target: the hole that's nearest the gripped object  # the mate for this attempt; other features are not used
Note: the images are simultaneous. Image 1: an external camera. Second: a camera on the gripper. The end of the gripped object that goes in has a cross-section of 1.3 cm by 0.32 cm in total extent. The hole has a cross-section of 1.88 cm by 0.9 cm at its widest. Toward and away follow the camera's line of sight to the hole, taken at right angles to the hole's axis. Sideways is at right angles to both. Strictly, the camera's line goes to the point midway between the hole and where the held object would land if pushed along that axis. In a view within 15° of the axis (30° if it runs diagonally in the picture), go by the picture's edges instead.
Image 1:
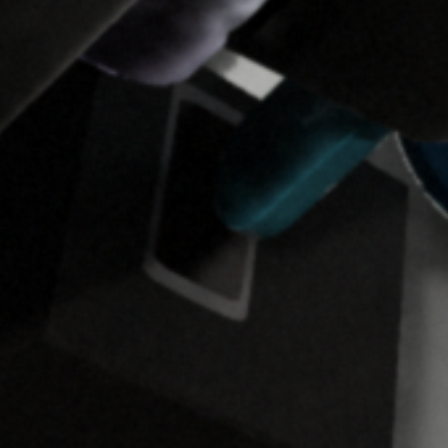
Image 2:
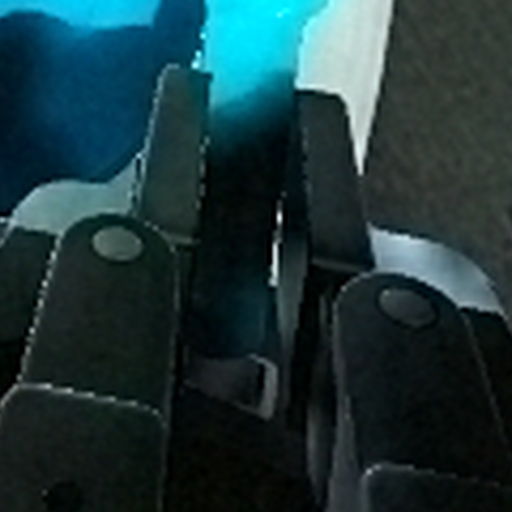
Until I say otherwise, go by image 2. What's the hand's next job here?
Swing the gripped object's back end 9.5° to the right, pivoting on its leading end. Twist it 5.4° clockwise, as seen from its back end. Then guide it straight in.

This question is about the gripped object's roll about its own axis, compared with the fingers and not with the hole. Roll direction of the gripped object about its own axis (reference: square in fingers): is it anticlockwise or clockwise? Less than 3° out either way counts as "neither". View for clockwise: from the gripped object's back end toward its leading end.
neither
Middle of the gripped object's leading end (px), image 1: (225, 208)
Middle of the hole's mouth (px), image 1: (209, 197)
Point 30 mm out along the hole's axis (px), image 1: (443, 26)
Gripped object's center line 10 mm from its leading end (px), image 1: (300, 138)
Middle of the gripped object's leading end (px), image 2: (215, 354)
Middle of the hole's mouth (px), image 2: (202, 361)
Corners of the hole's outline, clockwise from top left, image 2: (148, 315), (267, 364), (261, 411), (134, 358)
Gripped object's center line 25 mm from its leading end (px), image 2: (232, 205)
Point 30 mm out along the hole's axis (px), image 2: (257, 190)
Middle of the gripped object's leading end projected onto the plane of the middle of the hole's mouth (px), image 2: (212, 361)
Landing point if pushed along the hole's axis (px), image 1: (215, 215)
